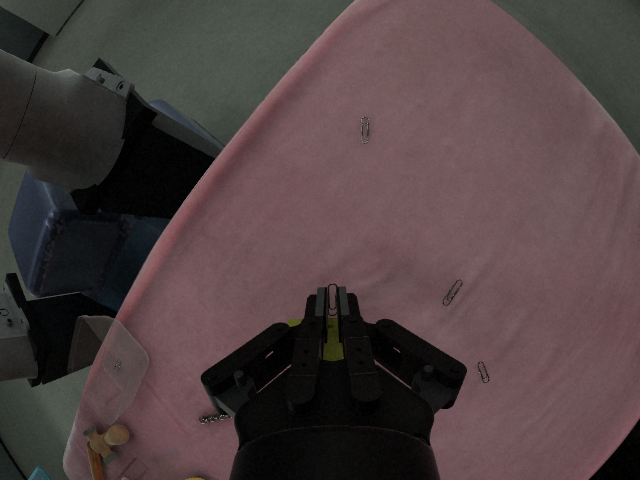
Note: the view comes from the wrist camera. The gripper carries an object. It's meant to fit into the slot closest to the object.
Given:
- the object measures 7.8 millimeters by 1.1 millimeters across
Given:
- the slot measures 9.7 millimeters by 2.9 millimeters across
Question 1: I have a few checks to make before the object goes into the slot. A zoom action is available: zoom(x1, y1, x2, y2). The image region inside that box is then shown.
zoom(280, 270, 380, 370)
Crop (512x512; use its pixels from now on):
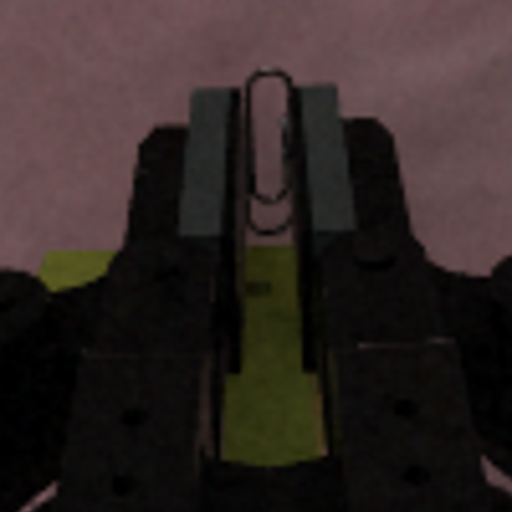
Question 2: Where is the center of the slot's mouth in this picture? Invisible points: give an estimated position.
[239, 289]
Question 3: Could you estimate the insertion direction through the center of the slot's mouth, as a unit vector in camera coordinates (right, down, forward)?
[0.13, 0.92, 0.36]
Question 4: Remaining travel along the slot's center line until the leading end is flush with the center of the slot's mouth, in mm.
2.3 mm
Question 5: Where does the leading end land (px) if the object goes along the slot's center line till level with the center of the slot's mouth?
[273, 247]
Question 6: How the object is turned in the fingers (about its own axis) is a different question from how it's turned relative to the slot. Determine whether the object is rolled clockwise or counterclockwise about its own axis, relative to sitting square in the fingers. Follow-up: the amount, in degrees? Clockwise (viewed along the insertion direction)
Can't tell exactly from this view: probably between 8 deg clockwise and 28 deg counterclockwise. I'd look again from closer, or from another side.
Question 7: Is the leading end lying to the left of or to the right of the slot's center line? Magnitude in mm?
right, 5.7 mm
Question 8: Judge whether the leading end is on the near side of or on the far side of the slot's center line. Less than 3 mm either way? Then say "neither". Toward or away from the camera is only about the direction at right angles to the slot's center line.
far side
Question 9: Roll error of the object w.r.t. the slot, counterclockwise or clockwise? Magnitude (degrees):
Can't tell exactly from this view: somewhere between 3 deg counterclockwise and 39 deg counterclockwise. I'd look again from closer, or from another side.
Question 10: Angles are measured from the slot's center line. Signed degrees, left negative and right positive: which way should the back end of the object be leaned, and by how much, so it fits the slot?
-5°
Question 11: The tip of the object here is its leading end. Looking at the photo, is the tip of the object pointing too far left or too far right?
It's pointing too far left.
